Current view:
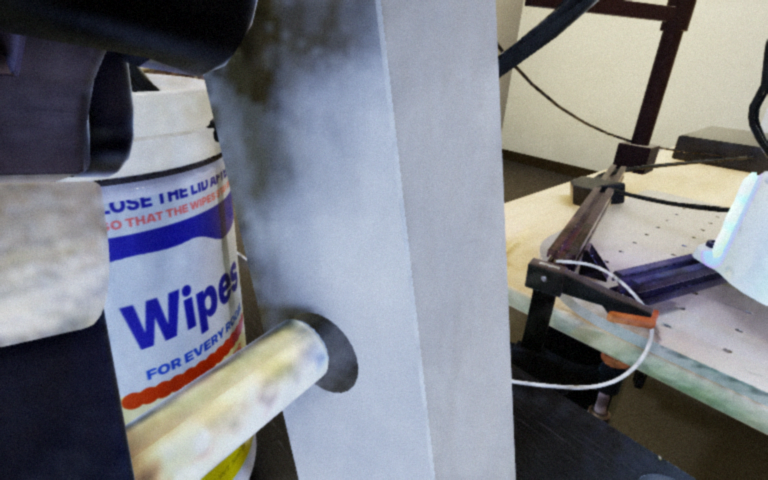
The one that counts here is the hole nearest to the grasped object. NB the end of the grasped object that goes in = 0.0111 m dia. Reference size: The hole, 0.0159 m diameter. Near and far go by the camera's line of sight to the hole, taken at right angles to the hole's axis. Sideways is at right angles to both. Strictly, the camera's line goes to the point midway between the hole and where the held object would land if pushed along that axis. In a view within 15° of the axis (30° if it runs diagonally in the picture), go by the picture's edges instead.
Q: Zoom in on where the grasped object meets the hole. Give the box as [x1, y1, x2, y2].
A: [130, 160, 450, 480]
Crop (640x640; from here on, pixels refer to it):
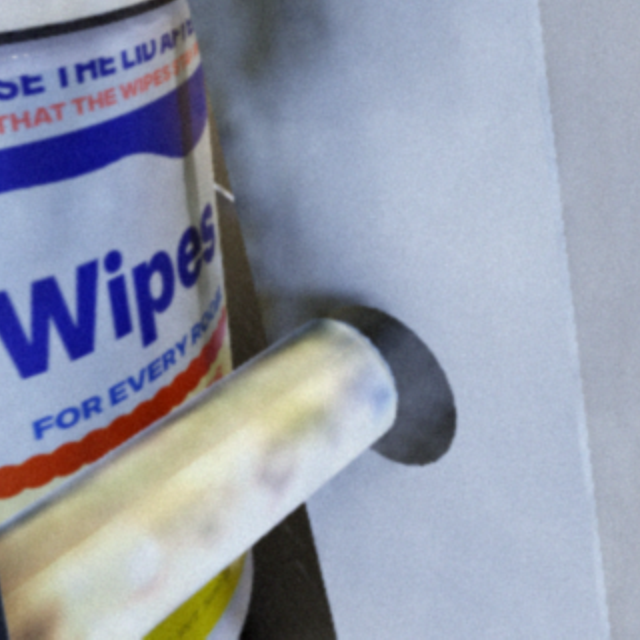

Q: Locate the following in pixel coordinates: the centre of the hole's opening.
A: (382, 386)

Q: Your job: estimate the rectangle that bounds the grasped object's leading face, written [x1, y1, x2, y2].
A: [310, 310, 404, 426]

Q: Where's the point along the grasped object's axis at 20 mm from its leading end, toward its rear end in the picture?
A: (139, 531)

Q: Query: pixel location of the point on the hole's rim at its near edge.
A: (430, 349)

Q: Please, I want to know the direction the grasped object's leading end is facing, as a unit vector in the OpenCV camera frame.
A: [0.60, -0.37, 0.71]

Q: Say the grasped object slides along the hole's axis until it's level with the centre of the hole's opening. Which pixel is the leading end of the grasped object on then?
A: (380, 350)

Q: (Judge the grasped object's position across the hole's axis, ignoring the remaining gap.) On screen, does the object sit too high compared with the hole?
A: Yes

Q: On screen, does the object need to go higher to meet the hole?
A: No

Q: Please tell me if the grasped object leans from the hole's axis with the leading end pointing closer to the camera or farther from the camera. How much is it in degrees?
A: Closer, 7.4°

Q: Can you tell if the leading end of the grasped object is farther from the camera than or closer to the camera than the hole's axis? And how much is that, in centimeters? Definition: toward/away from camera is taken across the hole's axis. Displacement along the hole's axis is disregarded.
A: Closer, 0.3 cm

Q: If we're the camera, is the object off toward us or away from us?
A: toward us
